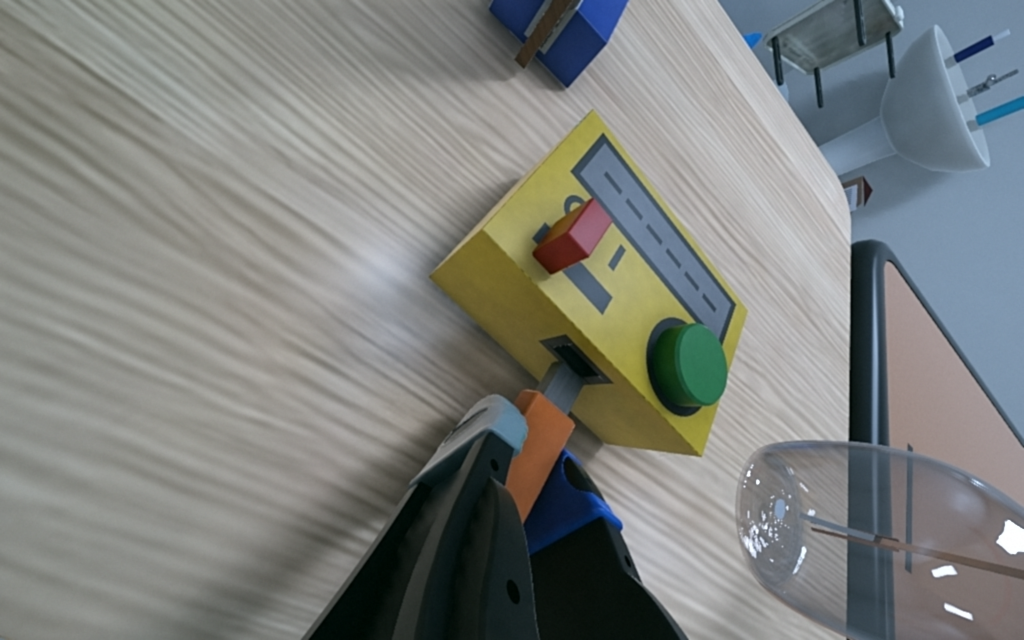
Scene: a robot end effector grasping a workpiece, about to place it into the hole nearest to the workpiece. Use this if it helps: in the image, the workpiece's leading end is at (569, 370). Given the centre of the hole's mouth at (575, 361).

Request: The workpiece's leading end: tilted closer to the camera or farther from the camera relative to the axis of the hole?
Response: closer
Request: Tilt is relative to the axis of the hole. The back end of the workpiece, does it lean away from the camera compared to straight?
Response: Yes
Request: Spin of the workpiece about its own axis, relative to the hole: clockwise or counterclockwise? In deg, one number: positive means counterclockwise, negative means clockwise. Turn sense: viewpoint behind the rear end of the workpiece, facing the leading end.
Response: -4
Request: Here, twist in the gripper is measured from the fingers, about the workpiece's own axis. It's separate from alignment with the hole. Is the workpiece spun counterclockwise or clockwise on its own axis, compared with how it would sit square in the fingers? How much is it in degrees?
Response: 0°
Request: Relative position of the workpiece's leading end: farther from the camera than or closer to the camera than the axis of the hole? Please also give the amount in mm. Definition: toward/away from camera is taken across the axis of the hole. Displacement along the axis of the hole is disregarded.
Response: farther, 6.2 mm
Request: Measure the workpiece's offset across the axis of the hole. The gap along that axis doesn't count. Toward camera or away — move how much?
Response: 6.2 mm toward the camera.
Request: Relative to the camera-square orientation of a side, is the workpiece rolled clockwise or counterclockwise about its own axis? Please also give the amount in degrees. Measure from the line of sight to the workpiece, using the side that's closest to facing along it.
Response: clockwise, 35°
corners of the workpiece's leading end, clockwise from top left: (553, 359), (563, 359), (586, 381), (575, 380)
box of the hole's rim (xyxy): [553, 345, 597, 376]
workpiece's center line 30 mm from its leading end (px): (525, 448)
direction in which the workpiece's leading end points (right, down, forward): [0.52, -0.76, 0.38]
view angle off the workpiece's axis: 70°
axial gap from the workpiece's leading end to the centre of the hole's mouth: 0.9 mm
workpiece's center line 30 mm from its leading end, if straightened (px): (525, 447)
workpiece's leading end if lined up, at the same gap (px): (574, 363)
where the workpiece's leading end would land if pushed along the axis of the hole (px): (570, 368)
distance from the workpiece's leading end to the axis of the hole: 6.2 mm
